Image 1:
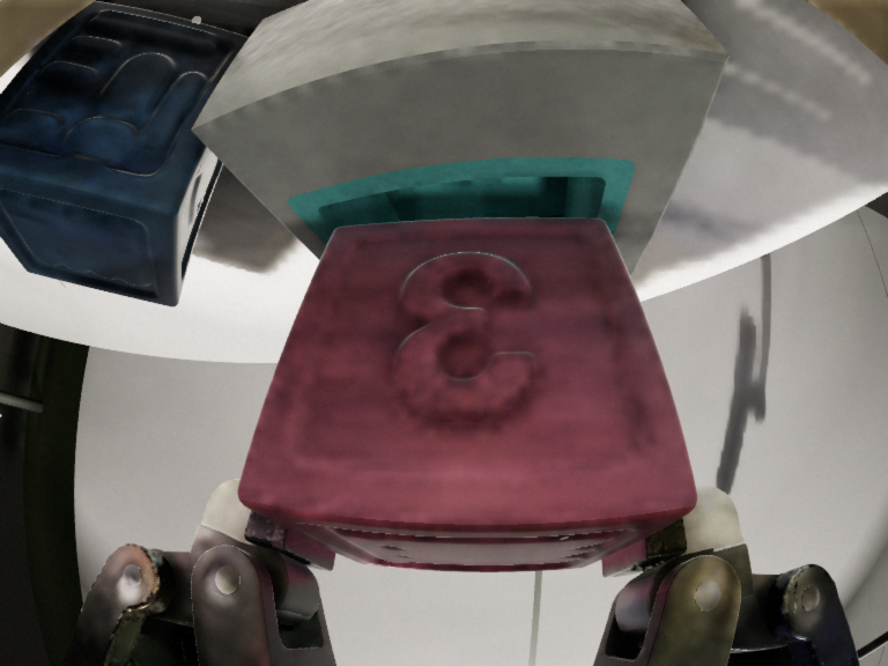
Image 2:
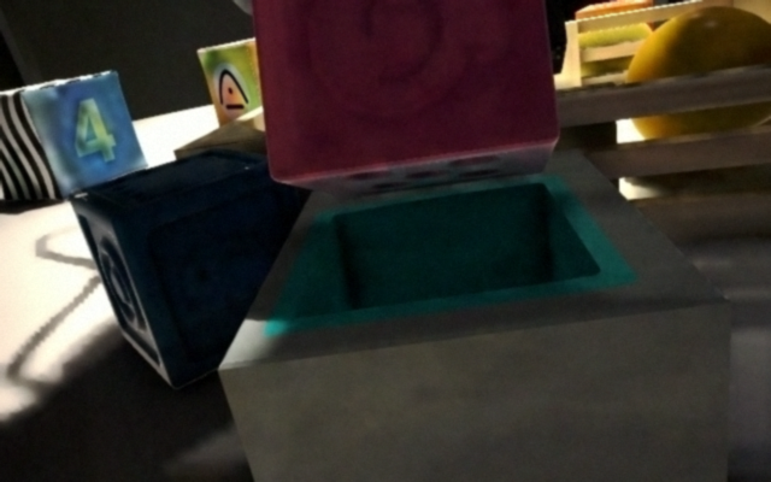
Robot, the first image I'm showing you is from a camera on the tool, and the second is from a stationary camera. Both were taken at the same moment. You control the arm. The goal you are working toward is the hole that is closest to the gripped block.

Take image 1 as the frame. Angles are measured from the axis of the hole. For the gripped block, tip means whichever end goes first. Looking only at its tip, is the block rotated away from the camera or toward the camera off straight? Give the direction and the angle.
Away from the camera, 23°

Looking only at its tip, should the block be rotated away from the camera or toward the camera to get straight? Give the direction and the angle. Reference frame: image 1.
Toward the camera, 23°

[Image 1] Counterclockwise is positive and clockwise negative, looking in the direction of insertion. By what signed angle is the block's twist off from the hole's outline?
-6°
